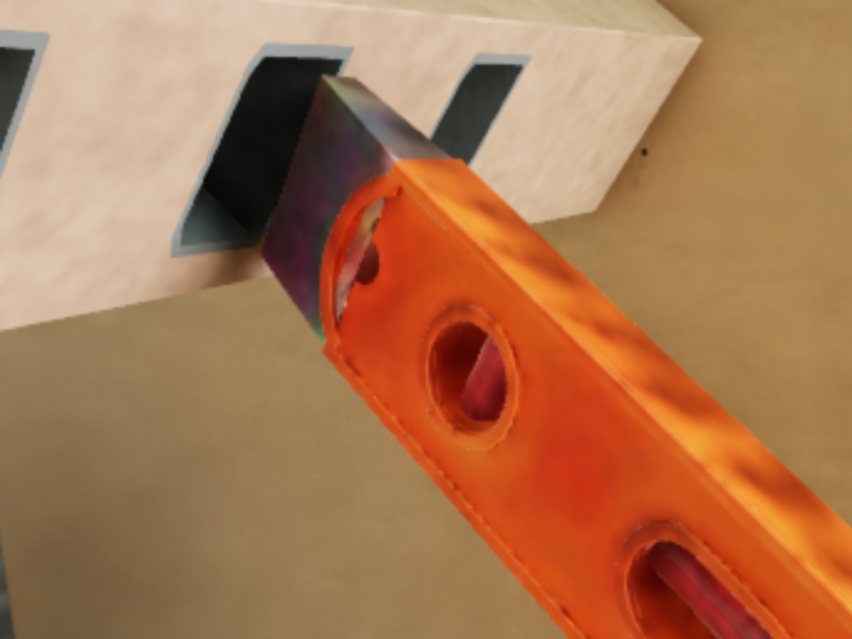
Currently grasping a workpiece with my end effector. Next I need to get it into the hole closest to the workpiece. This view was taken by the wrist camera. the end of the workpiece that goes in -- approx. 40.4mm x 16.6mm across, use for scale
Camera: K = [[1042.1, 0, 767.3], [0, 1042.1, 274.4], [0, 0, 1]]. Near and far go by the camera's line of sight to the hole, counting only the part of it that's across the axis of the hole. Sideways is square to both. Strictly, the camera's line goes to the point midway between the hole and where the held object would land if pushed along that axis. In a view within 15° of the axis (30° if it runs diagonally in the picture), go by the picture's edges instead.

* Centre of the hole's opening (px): (258,154)
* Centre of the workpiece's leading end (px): (304,164)
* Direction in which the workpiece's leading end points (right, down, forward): [-0.71, -0.60, 0.37]
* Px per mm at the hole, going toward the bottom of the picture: 5.5
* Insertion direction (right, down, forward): [-0.74, -0.64, 0.20]
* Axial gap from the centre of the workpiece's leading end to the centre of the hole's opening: 5 mm
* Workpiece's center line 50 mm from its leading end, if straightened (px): (483,334)
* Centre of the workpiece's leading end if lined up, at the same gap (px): (275,170)
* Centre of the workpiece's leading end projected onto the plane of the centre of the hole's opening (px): (287,149)

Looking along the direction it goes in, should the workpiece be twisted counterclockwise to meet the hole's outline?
No.

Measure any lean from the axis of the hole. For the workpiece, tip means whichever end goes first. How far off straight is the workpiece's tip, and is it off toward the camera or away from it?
10°, away from the camera

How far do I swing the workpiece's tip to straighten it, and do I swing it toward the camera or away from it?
10°, toward the camera

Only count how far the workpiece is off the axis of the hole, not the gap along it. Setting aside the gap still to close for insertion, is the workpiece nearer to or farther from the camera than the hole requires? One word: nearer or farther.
farther

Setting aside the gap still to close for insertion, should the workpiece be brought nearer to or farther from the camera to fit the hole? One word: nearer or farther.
nearer
